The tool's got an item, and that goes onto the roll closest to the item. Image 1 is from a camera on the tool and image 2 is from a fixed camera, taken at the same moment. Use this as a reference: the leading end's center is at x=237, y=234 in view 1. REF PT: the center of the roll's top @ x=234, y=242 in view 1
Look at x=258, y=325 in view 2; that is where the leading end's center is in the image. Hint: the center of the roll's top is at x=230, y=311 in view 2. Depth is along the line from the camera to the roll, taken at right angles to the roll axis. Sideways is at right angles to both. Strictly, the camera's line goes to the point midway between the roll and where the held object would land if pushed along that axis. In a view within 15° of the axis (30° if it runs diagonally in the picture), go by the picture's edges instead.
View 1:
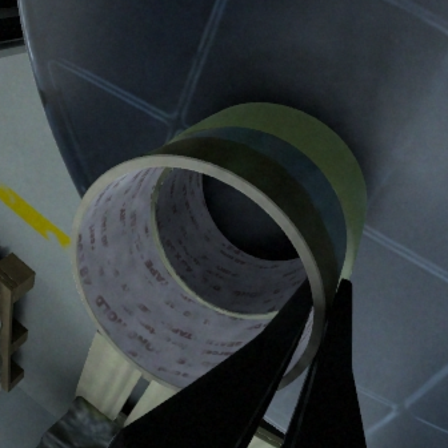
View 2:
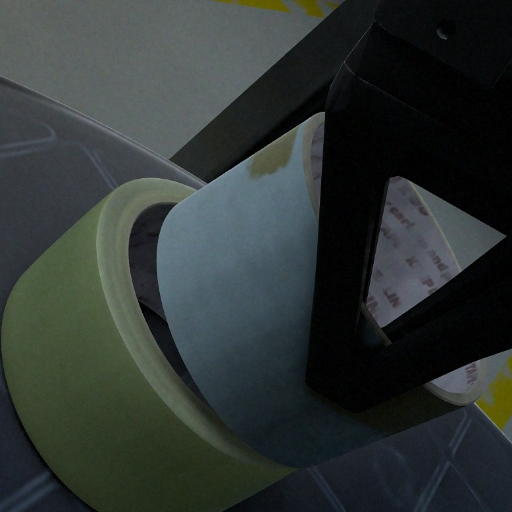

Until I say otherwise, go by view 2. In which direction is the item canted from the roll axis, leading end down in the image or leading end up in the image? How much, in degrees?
6° up

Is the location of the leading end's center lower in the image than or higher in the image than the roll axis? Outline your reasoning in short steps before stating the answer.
Leading end at x=258, y=325, roll at x=230, y=311
Gap along the axis ≈ 5.3 mm
Pushed straight on, it lands at x=245, y=334
Its miss has a component of 27.6 px down in the image
Scale that way ≈ 3.4 px/mm
Offset = 27.6 / 3.4 = 8.1 mm
So: Lower

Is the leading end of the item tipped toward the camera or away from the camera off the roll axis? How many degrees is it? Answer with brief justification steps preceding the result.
Leading end at x=258, y=325
30 mm back along its center line: x=343, y=281
If it were straight, that would be at x=335, y=272
The difference has a component of 1.1 px away from the camera
At about 1.55 px/mm, that's 1.1 / 1.55 = 0.7 mm
Its rear end leans asin(0.7 / 30) = 1° that way, so its leading end points toward the camera
So: 1° toward
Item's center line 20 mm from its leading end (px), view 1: x=218, y=256
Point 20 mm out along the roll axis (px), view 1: x=215, y=268
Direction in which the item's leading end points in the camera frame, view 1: [0.35, -0.27, 0.90]
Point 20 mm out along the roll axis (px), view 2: x=278, y=276
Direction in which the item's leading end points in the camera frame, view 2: [-0.75, 0.44, 0.50]
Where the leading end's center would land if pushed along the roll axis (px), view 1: x=242, y=228

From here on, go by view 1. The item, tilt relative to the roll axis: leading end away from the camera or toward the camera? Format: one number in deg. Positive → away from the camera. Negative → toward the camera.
6

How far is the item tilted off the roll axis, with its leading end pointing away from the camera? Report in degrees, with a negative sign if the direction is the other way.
6
